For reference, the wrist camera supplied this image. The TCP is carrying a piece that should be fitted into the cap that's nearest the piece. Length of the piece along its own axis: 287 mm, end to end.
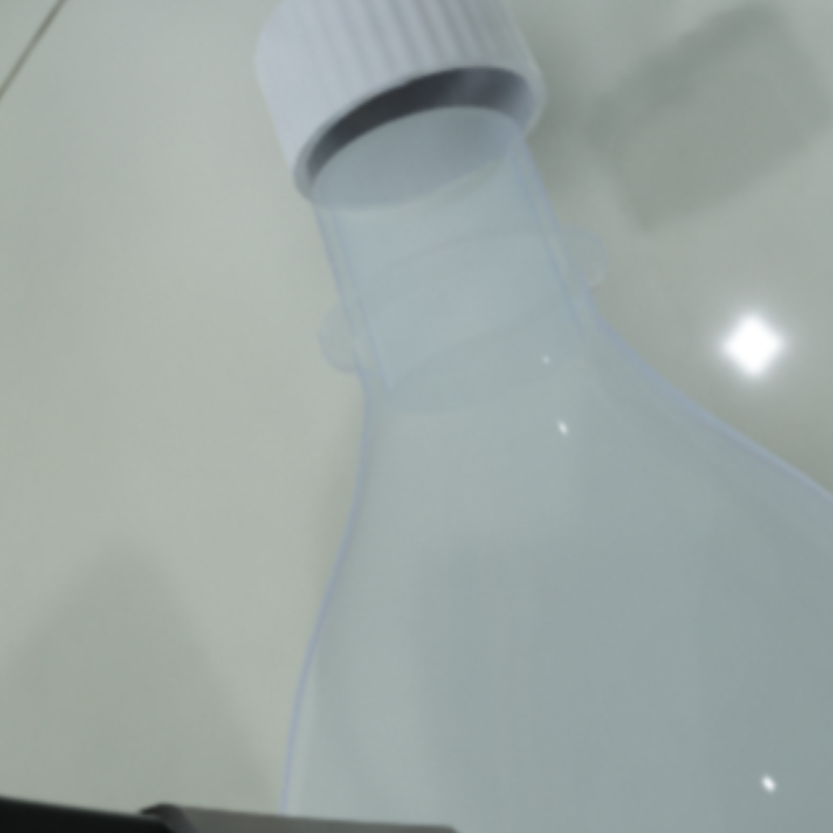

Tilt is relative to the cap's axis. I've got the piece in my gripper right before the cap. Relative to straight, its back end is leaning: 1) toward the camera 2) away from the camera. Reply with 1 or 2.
1
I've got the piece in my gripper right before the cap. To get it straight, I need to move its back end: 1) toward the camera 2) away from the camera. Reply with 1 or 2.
2
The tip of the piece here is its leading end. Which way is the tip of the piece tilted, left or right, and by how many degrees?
Right, 2 degrees
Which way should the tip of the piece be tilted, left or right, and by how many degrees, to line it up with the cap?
Left, 2 degrees
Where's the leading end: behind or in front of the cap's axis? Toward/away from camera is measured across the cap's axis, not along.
Behind
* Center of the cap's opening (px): [422, 139]
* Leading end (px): [418, 171]
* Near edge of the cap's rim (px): [400, 83]
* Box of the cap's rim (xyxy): [305, 66, 535, 204]
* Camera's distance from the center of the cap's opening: 14.1 cm
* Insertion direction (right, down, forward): [-0.35, -0.83, 0.43]
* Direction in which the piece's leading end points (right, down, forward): [-0.30, -0.83, 0.48]
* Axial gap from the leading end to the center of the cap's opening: 2 mm
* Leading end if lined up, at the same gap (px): [427, 153]
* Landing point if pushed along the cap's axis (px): [412, 158]
